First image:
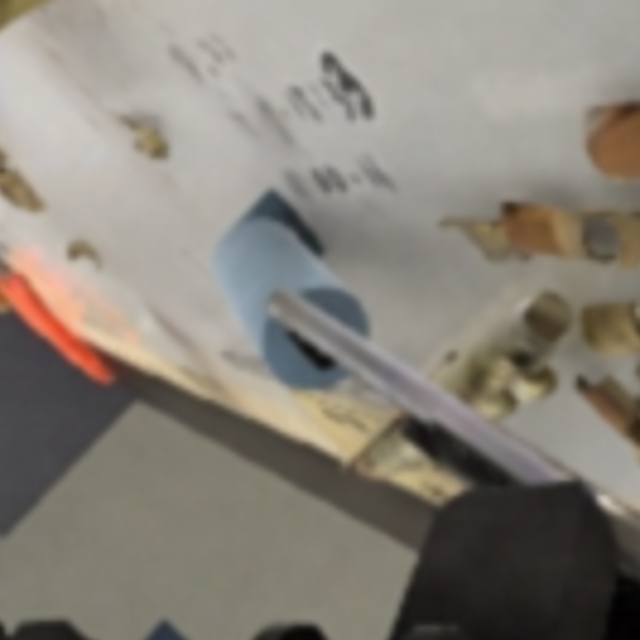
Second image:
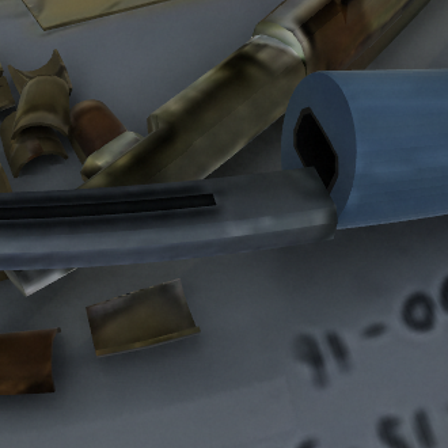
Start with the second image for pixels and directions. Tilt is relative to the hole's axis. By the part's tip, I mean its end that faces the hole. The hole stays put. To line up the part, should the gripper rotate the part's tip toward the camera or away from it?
Rotate the tip 8° away from the camera.

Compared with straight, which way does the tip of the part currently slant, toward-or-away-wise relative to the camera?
Toward the camera

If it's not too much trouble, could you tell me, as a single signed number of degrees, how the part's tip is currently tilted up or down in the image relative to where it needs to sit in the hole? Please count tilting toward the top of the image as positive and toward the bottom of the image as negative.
+4°

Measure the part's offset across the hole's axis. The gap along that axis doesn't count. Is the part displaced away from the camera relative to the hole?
No

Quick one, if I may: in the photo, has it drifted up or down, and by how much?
Down, 6.3 mm

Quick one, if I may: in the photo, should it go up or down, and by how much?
Up, 6.3 mm

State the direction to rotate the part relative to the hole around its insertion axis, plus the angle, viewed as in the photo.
clockwise, 8°

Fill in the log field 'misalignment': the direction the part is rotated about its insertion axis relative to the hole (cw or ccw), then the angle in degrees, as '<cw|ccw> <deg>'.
ccw 8

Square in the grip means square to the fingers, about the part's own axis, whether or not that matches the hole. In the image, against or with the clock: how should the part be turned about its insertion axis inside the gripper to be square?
with the clock

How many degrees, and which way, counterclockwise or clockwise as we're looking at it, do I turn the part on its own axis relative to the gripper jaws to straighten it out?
6 degrees clockwise

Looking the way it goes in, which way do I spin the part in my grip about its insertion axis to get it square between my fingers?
Clockwise
